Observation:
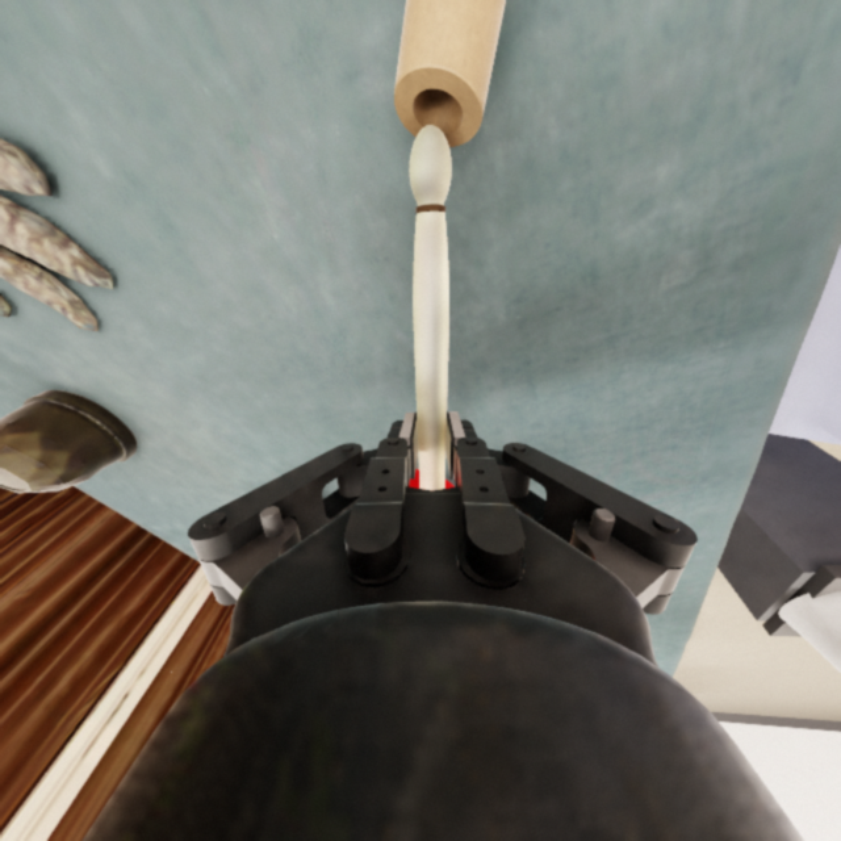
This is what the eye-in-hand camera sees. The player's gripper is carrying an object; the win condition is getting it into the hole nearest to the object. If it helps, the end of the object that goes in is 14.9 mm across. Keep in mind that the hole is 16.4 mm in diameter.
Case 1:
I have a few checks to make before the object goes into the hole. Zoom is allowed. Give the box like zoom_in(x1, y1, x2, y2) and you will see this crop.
zoom_in(250, 30, 570, 350)
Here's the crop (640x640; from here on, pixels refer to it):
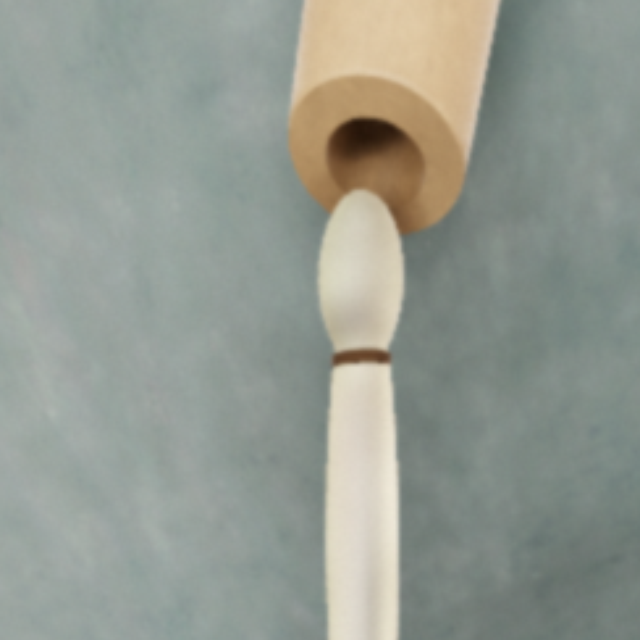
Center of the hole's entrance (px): (375,167)
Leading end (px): (360,191)
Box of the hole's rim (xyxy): [325, 117, 425, 208]
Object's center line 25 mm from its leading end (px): (361,377)
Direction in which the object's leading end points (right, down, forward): [-0.03, -0.86, -0.51]
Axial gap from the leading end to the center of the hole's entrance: 1.6 mm
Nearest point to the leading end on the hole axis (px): (373,179)
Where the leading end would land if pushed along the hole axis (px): (362,179)
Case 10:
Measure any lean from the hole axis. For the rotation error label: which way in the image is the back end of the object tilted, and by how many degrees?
Right, 13.3°
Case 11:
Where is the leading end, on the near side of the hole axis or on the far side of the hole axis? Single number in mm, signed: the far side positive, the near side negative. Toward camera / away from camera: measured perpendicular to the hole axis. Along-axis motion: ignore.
3.1
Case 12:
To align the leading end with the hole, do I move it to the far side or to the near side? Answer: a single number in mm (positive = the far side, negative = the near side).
-3.1
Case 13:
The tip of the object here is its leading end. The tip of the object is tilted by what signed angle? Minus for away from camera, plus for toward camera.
+15.8°
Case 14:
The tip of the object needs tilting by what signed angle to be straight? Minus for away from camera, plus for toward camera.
-15.8°
